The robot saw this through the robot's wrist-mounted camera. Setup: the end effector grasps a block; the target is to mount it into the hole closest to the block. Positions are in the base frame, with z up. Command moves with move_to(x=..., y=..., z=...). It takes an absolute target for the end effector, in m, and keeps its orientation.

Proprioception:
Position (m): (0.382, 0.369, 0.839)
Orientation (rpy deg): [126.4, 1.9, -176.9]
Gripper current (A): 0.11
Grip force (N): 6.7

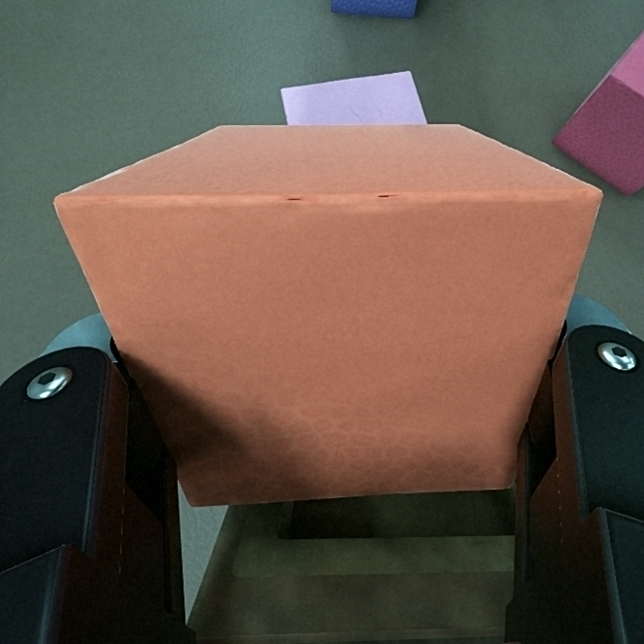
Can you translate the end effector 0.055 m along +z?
move_to(x=0.382, y=0.369, z=0.894)
